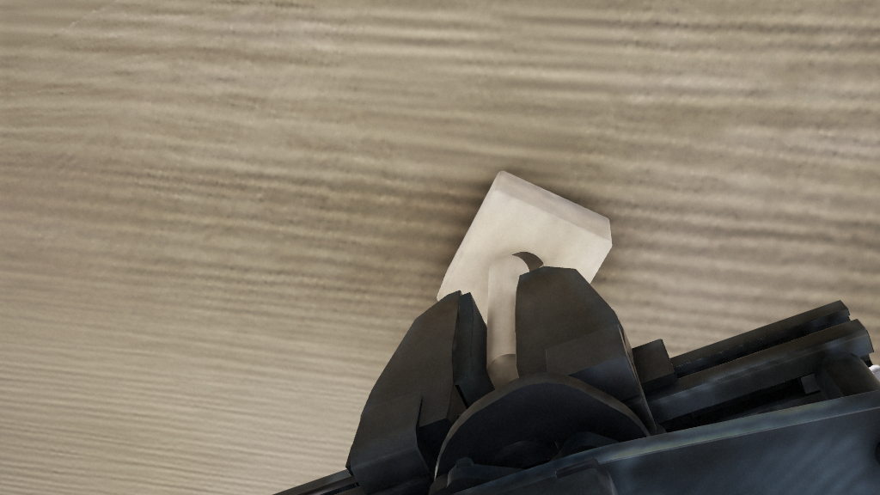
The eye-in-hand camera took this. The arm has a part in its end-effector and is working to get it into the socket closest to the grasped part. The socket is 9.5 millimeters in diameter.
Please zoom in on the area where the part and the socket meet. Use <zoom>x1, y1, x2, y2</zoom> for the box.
<zoom>430, 210, 560, 340</zoom>
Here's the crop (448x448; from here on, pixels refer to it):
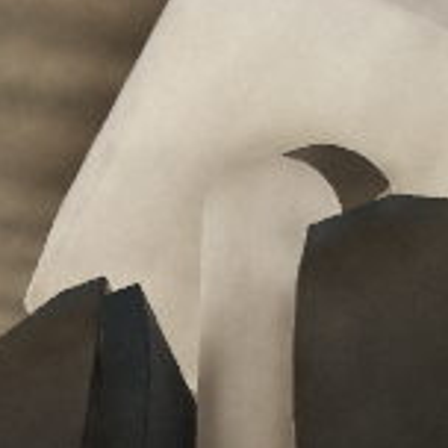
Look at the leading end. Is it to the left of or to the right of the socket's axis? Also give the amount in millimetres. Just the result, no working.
3.2 mm left
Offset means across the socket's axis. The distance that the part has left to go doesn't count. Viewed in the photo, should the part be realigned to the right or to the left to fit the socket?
Right
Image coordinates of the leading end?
x=272, y=215
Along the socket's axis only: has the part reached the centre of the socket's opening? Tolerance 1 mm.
Yes
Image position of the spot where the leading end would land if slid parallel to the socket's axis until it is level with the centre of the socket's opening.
x=272, y=213
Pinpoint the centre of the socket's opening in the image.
x=322, y=218
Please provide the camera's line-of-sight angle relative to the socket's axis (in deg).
22
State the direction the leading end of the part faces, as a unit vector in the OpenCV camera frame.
[0.07, -0.36, 0.93]
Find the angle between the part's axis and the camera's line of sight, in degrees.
23
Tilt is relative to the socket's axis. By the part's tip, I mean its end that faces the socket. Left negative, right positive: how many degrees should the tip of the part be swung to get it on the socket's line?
5°
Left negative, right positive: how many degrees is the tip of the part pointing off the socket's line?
-5°
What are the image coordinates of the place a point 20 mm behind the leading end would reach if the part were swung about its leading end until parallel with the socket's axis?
x=246, y=341
